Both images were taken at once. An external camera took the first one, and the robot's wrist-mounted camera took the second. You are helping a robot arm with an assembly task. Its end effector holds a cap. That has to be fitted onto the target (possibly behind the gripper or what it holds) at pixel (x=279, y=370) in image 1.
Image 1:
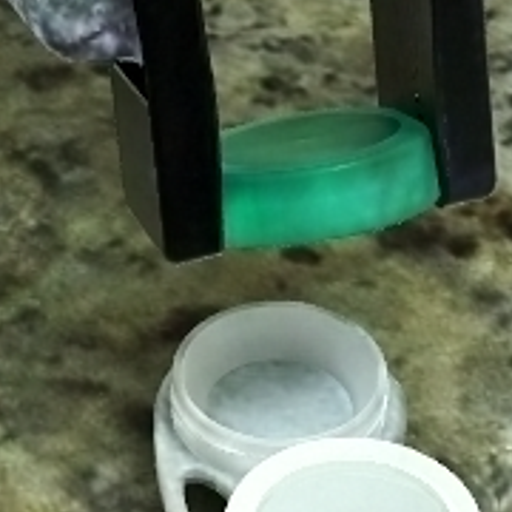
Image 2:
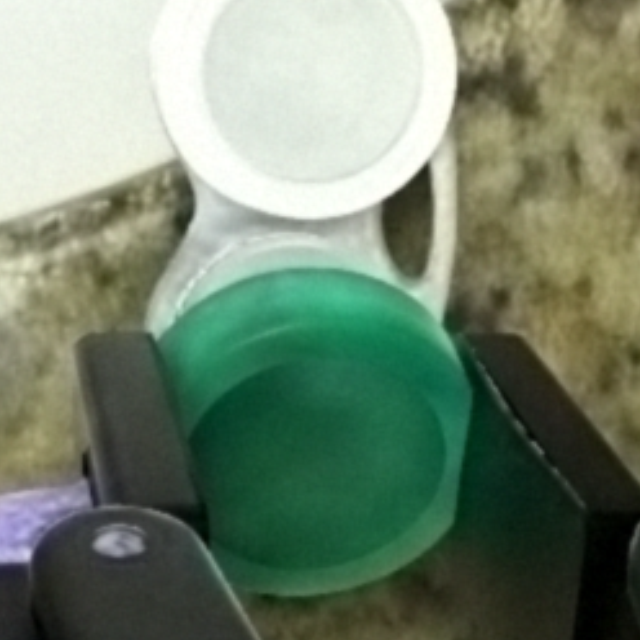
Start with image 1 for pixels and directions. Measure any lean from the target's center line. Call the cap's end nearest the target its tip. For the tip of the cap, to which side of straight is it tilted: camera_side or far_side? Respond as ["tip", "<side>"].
["tip", "camera_side"]
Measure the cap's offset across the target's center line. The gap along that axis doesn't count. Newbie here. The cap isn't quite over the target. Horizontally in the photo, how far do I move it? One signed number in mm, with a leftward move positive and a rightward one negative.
+4 mm
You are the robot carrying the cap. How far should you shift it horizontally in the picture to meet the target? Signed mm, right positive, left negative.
-4 mm
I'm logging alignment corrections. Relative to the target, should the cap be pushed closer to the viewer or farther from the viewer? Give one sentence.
It should be pushed closer to the viewer.
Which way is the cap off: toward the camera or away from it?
Away from the camera, 2 mm.
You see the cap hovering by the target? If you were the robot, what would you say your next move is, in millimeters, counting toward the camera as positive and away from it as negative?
+2 mm
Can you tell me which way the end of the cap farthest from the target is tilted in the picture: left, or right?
Left
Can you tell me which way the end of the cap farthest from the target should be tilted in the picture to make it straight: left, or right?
Right
